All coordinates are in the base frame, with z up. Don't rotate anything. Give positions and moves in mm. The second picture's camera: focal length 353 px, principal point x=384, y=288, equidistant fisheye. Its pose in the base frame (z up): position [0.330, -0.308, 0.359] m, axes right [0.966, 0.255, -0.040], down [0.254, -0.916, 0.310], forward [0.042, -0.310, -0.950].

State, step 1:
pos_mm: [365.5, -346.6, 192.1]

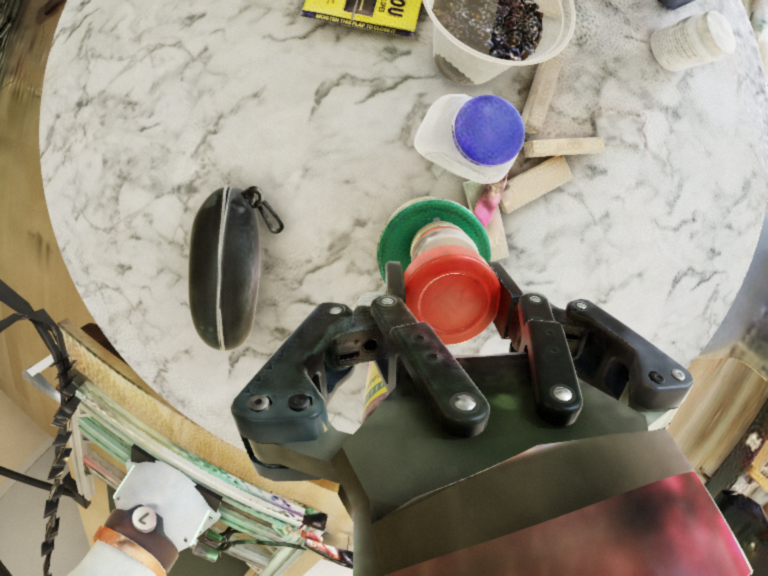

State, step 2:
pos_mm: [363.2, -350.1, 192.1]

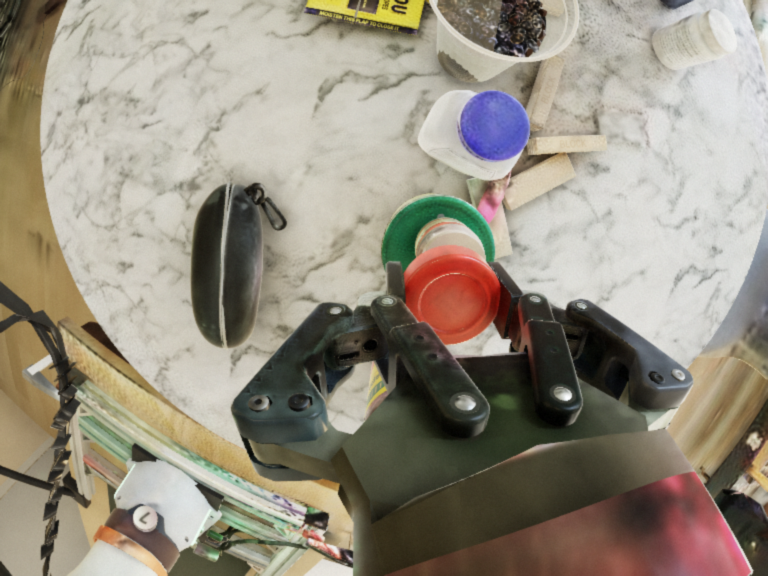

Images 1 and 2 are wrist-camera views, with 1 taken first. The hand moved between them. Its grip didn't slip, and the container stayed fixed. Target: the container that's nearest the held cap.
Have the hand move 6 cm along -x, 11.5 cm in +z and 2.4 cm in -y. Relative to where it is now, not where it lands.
[-60.0, -24.0, 115.0]
